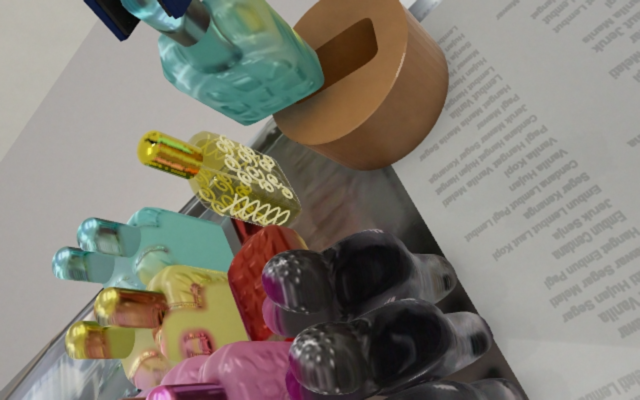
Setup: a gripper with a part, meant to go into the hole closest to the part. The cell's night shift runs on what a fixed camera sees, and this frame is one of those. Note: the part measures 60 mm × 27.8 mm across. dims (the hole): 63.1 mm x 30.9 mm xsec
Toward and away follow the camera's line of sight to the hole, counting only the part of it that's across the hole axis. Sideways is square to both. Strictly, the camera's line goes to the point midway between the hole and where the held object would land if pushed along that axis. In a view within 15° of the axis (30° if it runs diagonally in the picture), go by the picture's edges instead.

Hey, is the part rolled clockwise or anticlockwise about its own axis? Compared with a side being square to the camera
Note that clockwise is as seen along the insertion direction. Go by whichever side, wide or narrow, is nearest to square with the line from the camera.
clockwise

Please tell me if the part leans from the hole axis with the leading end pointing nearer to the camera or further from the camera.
further

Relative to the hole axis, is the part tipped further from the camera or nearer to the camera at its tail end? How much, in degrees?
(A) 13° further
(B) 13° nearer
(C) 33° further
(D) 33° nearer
B

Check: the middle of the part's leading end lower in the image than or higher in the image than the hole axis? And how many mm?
30.0 mm lower

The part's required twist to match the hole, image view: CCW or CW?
CW

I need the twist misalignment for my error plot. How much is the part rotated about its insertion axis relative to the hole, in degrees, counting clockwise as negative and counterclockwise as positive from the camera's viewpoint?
4°

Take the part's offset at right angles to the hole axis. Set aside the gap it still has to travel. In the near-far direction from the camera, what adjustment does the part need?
Move it nearer the camera.

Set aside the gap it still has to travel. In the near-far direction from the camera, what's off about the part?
It's too far from the camera.

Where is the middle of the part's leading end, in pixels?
(279, 90)

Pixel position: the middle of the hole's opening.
(330, 62)

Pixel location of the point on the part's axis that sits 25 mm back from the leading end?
(256, 72)

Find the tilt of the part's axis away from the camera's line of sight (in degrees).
39

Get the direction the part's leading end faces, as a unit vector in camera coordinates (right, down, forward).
[0.44, 0.18, 0.88]

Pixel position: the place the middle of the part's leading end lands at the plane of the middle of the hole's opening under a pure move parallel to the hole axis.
(290, 96)
